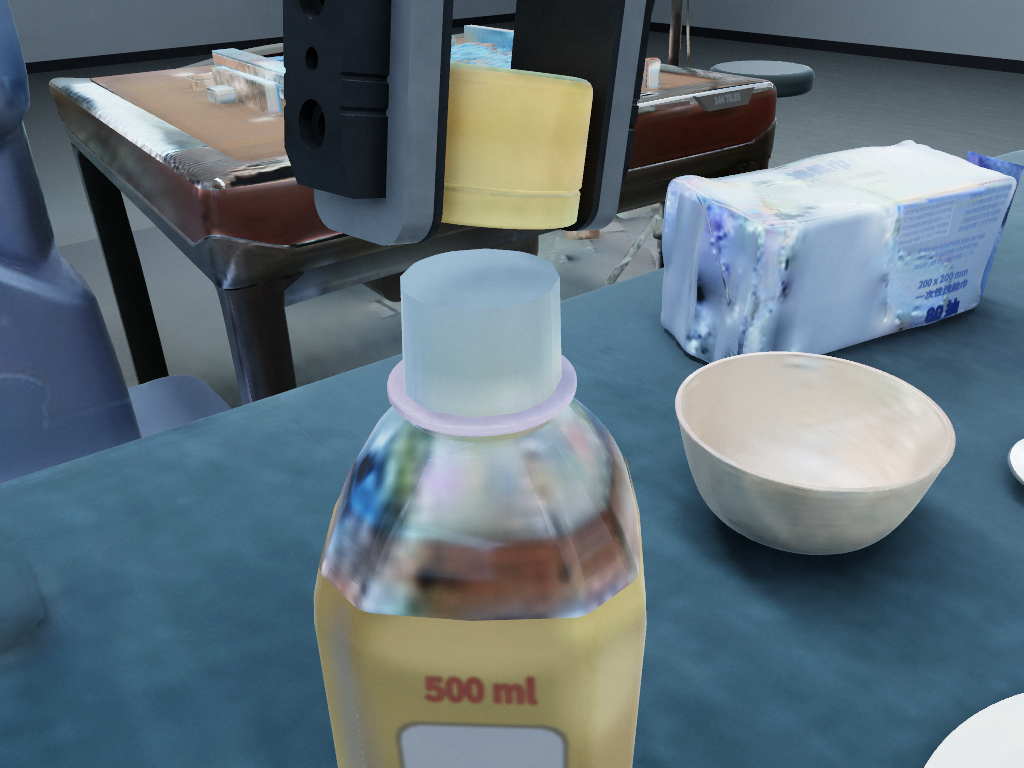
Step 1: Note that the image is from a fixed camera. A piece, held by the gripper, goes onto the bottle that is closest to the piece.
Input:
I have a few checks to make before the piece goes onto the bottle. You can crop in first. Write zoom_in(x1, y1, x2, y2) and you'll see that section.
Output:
zoom_in(270, 100, 660, 490)
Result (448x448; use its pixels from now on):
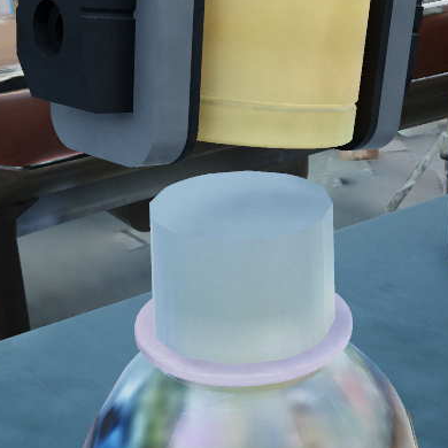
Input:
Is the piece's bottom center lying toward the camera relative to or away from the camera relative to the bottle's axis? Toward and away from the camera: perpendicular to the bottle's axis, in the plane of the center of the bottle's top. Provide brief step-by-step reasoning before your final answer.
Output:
Bottom at [235, 127], bottle at [240, 202]
Gap along the axis ≈ 12.5 mm
Pushed straight on, it lands at [239, 211]
Its miss has a component of 9.2 px toward the camera
Scale that way ≈ 2.62 px/mm
Offset = 9.2 / 2.62 = 3.5 mm
So: toward
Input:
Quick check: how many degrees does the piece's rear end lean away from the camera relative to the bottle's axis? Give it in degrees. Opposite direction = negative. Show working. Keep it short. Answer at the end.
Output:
If it were straight, the piece would be seen about 72° from end-on
It's seen about 82° from end-on
Its rear end leans 82 - 72 = 10° away from the camera, so its bottom points toward the camera
So: 10
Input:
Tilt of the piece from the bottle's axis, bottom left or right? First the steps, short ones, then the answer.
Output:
Bottom at [235, 127]
10 mm back along its center line: [242, 52]
If it were straight, that would be at [232, 53]
The difference has a component of 10.0 px right
At about 7.52 px/mm, that's 10.0 / 7.52 = 1.3 mm
Its rear end leans asin(1.3 / 10) = 7° that way, so its bottom points left
So: left
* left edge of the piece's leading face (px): [118, 115]
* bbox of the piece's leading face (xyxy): [118, 108, 351, 149]
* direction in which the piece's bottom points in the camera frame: [-0.10, 0.94, 0.33]
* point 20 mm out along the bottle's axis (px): [234, 65]
